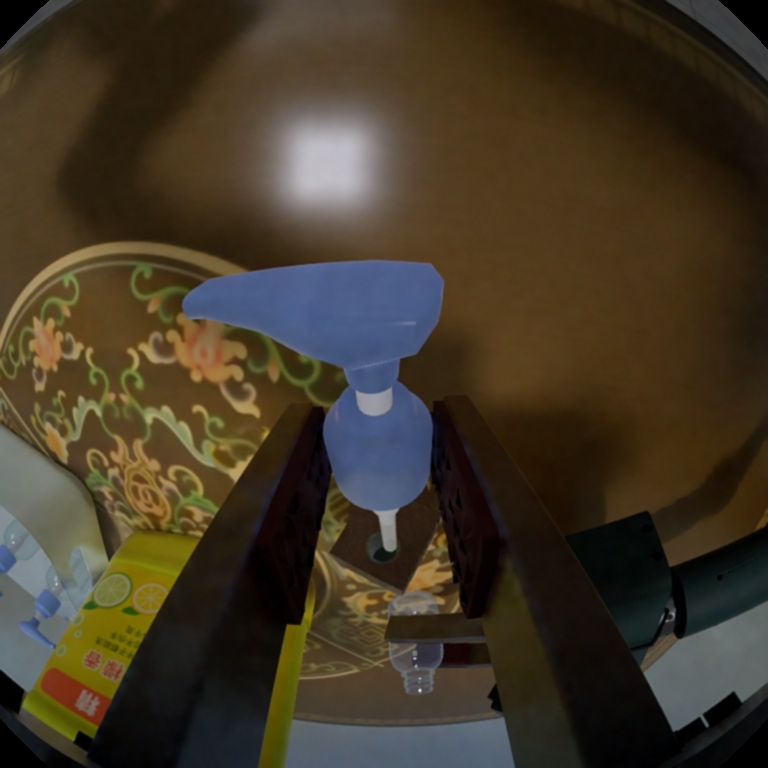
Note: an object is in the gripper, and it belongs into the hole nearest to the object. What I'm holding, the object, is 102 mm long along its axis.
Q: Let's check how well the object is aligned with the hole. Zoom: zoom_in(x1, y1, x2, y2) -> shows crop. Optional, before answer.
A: zoom_in(330, 480, 430, 580)
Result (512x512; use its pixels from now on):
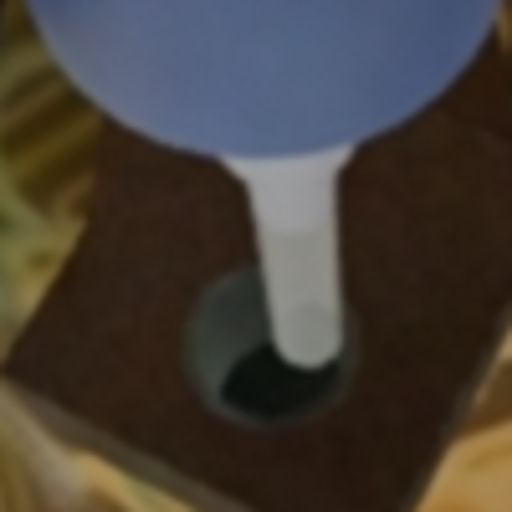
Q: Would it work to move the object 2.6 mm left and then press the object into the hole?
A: No. Swing the object's tail end 4.8° down in the image, pivoting on its leading end. Then make that move, and push it straight in.
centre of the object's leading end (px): [308, 335]
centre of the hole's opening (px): [271, 345]
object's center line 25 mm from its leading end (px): [295, 210]
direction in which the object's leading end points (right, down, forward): [0.05, 0.68, 0.73]
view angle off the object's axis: 17.0°
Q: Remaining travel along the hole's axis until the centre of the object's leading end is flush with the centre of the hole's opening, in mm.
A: Can't tell exactly when looking along the axis: about 0 to 9 mm. A side view would help.
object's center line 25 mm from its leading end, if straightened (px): [295, 244]
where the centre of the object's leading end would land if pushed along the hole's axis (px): [309, 337]
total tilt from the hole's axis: 4.8°
